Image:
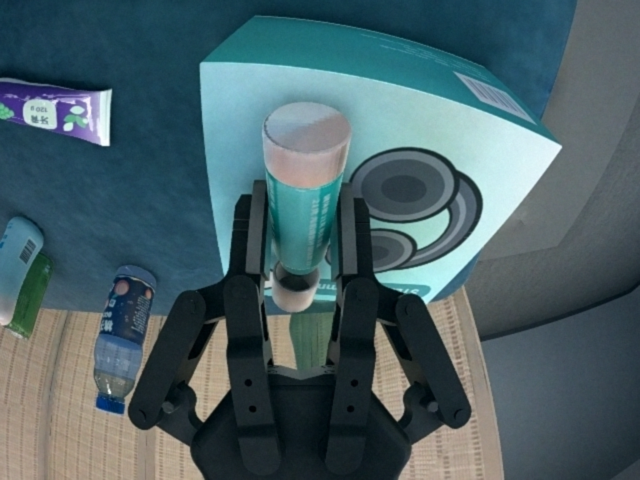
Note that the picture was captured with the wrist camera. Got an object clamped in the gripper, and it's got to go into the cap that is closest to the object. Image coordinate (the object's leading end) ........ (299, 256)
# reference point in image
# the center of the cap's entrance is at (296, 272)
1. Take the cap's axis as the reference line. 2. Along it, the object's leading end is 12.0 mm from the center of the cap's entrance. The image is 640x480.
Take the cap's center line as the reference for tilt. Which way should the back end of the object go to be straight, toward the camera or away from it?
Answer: Away from the camera, by 7.6°.

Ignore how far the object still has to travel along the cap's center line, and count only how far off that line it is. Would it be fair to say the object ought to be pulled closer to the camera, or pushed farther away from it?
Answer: pulled

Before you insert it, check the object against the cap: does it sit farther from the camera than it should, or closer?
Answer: Farther

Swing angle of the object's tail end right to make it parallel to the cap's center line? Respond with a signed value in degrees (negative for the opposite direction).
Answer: 3.9

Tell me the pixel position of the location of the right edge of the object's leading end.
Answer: (320, 259)

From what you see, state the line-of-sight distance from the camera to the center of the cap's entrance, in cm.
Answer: 15.4 cm

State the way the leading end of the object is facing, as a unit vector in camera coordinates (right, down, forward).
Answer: [-0.08, 0.51, 0.86]

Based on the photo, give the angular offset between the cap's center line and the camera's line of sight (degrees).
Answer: 31.8°

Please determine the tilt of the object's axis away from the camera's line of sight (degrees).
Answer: 27.7°

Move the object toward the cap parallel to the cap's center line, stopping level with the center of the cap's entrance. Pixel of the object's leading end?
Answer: (297, 268)
